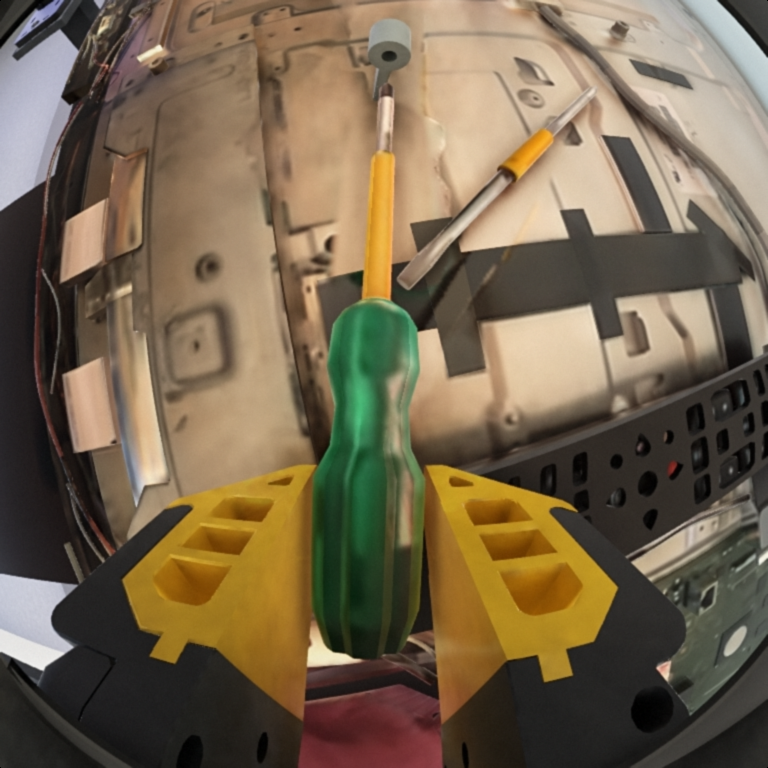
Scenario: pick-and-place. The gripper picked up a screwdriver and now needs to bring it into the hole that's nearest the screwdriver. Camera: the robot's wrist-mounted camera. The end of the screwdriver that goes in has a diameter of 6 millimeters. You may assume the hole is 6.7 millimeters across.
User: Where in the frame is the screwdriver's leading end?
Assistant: [387, 84]

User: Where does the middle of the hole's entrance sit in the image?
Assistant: [389, 56]

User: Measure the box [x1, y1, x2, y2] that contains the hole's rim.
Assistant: [381, 50, 397, 61]

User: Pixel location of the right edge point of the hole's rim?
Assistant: [397, 56]

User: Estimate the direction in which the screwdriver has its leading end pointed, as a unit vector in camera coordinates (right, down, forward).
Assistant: [0.03, -0.98, 0.22]

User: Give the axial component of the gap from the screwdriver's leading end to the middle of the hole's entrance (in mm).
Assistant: 17

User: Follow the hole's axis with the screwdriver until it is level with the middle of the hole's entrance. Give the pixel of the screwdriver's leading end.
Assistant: [388, 60]

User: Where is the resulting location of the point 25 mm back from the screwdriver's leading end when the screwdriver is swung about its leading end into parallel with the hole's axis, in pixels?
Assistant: [385, 126]

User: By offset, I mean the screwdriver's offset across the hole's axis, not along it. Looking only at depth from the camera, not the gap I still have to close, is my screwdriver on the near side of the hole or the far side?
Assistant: It's on the far side.

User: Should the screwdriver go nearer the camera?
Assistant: Yes

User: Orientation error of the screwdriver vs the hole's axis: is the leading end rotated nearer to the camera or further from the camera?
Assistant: further

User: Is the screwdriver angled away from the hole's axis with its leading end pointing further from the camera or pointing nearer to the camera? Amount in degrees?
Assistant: 10.2° further

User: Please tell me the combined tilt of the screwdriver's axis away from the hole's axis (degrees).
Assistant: 10.2
